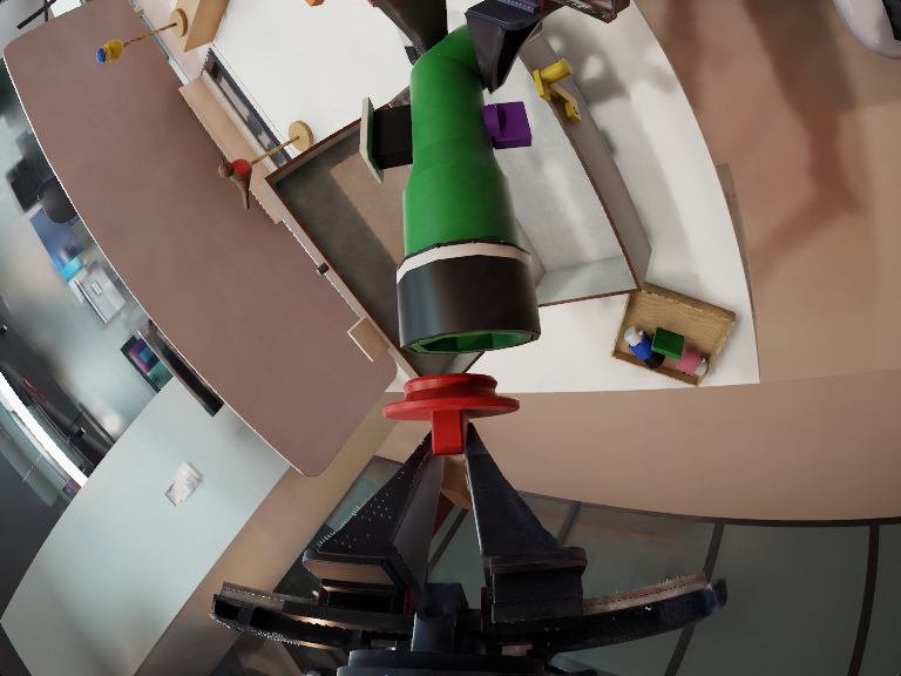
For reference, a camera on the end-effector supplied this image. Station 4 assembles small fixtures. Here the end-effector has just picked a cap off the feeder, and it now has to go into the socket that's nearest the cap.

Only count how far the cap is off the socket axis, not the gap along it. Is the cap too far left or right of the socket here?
left
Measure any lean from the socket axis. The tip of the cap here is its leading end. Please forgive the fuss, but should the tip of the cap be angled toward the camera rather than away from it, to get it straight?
Yes
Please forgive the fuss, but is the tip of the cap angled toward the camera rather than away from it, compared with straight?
No
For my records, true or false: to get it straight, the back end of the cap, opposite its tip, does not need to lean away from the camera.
False
